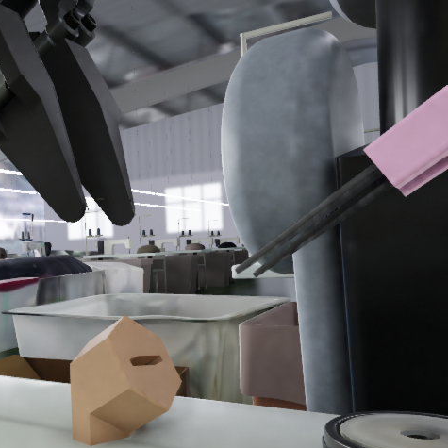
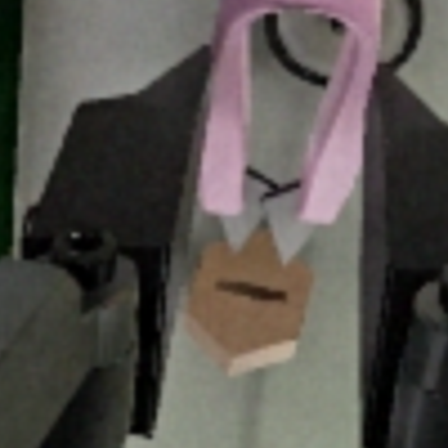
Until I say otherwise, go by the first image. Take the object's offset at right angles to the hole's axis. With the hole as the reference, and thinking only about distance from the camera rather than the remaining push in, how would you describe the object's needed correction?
Closer to the camera
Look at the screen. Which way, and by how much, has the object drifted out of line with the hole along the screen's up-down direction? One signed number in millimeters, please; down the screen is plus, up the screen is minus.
-4 mm
